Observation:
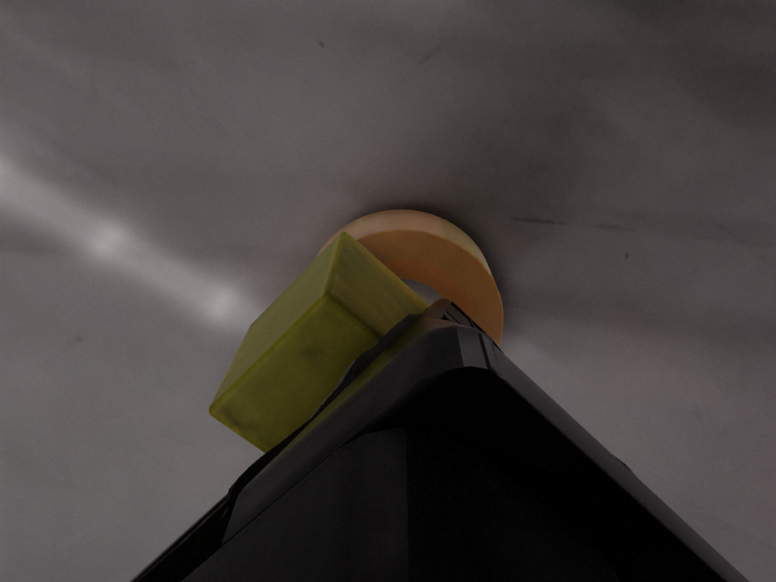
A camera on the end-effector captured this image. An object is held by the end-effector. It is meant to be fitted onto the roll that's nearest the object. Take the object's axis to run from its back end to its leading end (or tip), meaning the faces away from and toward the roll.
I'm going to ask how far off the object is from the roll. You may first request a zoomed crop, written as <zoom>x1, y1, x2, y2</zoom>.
<zoom>230, 80, 630, 480</zoom>
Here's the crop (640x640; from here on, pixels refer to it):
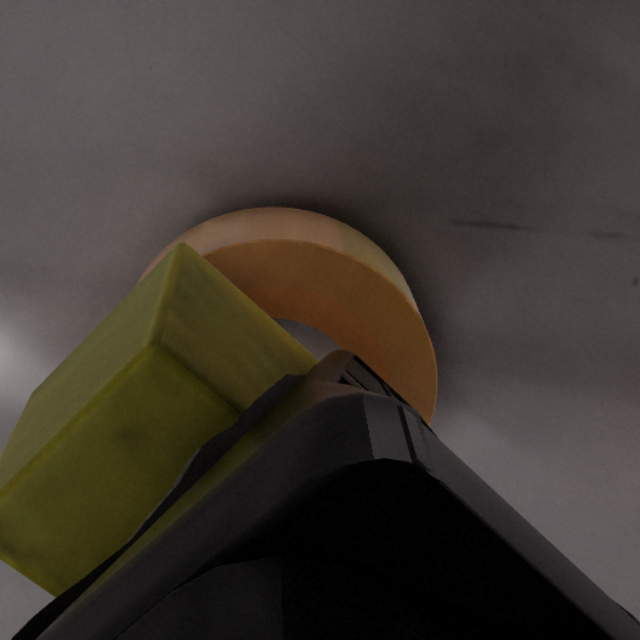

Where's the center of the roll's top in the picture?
(273, 395)

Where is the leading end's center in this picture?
(269, 456)

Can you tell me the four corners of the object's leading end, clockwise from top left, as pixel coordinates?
(182, 235), (496, 515), (339, 633), (28, 394)

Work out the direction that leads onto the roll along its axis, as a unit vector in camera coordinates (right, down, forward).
[0.00, -0.44, 0.90]

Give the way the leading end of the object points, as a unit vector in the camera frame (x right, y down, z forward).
[0.01, -0.42, 0.91]

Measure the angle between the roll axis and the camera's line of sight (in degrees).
30°

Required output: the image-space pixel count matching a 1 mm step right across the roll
6.4

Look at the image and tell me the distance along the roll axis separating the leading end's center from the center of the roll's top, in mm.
21.4 mm

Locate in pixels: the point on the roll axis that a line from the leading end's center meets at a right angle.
(277, 474)

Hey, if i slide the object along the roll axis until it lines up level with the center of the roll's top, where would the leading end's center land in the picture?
(267, 379)

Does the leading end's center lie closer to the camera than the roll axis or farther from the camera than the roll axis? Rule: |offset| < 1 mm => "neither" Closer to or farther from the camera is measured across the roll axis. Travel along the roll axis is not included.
closer

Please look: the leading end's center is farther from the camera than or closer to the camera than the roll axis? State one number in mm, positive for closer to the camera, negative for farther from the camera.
+2.8

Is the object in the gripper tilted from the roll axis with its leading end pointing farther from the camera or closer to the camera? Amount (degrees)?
farther, 1°
